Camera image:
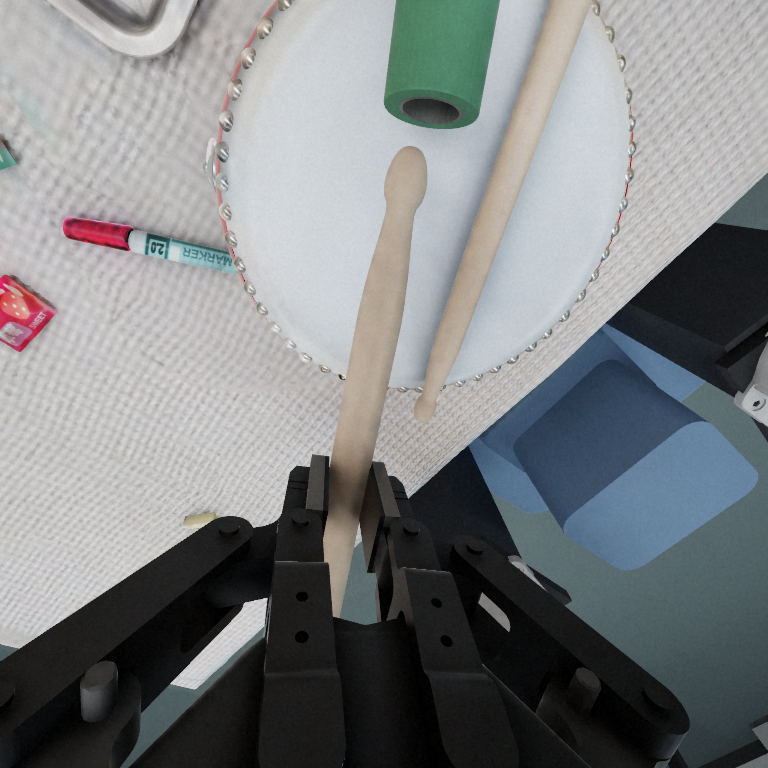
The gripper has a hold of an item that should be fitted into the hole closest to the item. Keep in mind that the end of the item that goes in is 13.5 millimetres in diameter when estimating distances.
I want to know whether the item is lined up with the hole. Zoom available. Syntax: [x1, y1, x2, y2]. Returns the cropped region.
[230, 0, 560, 330]
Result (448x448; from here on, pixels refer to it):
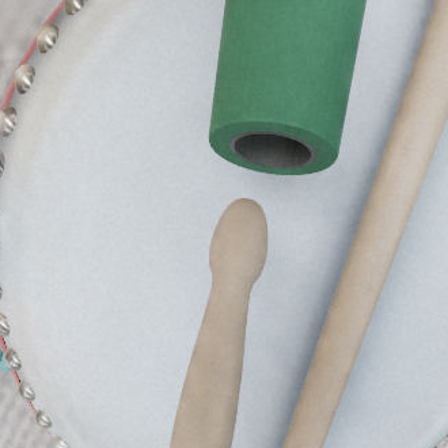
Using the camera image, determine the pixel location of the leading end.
[248, 200]
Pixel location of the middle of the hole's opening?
[272, 151]
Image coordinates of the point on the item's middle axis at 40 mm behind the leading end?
[213, 379]
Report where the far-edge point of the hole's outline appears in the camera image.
[269, 165]
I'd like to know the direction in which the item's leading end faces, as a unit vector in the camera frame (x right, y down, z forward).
[0.19, -0.95, -0.26]
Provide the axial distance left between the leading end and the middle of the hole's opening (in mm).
13.1 mm
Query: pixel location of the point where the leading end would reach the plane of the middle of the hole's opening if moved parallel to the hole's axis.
[257, 133]
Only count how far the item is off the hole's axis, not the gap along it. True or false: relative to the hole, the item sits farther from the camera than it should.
False
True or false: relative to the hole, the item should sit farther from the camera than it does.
True
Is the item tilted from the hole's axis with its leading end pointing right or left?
right
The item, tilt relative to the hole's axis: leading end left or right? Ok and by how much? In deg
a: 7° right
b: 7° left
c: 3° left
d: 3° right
d
